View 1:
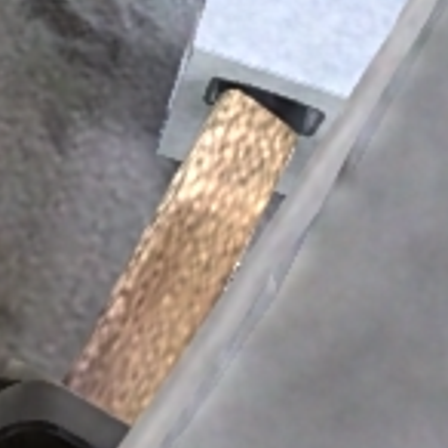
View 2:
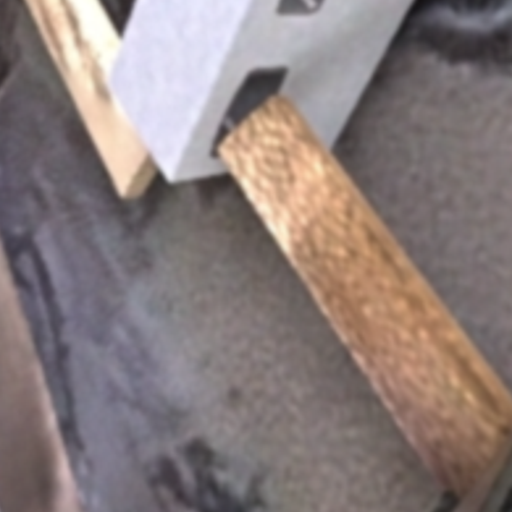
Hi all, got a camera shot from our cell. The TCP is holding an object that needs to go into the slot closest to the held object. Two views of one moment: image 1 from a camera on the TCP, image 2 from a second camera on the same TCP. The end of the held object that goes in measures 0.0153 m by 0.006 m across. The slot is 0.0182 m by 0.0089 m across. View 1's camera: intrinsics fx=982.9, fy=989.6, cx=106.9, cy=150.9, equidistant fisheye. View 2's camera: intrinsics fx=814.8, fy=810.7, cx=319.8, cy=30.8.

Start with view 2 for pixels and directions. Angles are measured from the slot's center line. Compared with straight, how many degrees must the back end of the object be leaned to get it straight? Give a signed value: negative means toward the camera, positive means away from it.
-13.8°
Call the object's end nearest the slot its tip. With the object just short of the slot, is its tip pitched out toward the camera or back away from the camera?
Out toward the camera
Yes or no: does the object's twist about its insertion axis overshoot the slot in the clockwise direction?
Yes
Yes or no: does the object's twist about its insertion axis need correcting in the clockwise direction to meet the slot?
No
